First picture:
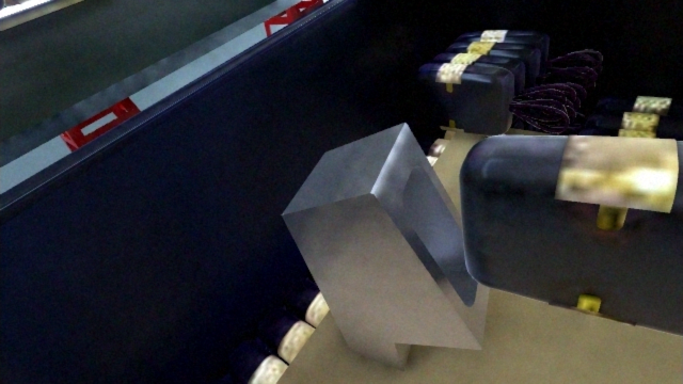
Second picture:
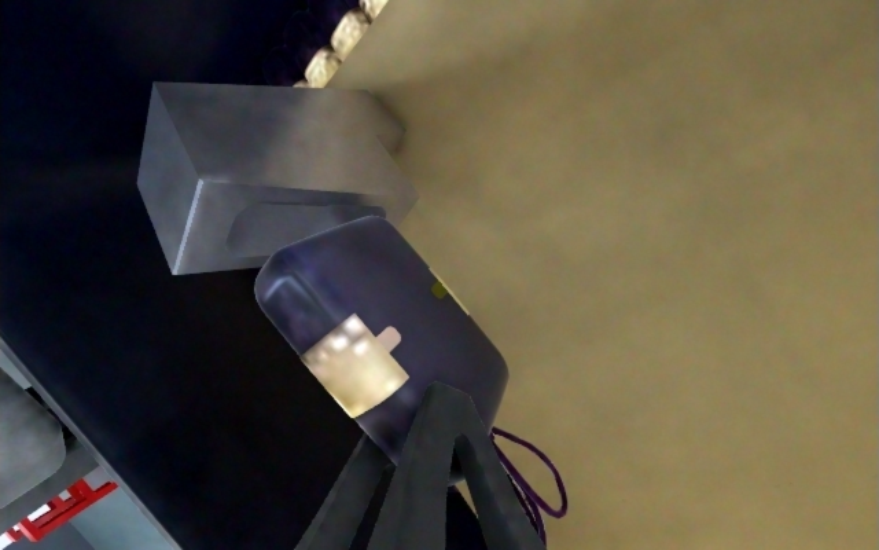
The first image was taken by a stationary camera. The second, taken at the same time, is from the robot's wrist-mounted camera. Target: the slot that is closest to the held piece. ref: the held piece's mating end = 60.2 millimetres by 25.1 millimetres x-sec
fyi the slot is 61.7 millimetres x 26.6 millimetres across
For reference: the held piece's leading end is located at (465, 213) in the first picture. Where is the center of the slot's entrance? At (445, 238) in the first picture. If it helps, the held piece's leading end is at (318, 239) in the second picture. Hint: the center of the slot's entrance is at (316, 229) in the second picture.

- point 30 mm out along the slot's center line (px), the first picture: (530, 228)
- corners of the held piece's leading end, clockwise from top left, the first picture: (467, 144), (474, 243), (463, 273), (453, 172)
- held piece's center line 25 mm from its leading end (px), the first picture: (542, 224)
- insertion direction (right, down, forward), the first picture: [-0.75, 0.20, 0.63]
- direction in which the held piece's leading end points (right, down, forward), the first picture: [-0.84, -0.12, 0.54]
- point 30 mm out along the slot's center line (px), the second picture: (353, 293)
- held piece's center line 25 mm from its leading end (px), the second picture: (365, 294)
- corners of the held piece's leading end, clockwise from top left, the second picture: (273, 244), (371, 210), (348, 236), (249, 277)
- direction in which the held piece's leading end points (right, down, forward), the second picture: [-0.64, -0.77, 0.00]
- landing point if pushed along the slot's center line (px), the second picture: (307, 219)
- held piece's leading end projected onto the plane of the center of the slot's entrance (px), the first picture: (441, 217)
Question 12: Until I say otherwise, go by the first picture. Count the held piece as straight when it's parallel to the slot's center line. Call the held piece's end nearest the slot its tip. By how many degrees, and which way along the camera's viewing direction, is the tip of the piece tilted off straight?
8° toward the camera
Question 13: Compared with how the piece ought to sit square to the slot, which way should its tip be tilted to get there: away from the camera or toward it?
Away from the camera
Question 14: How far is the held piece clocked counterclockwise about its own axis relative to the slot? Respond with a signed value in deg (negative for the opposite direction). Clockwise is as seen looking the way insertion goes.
-3
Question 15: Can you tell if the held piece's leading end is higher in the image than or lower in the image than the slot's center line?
higher
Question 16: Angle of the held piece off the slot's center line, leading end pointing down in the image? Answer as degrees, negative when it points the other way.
-18
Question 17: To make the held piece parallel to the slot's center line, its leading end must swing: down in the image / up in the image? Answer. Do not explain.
down
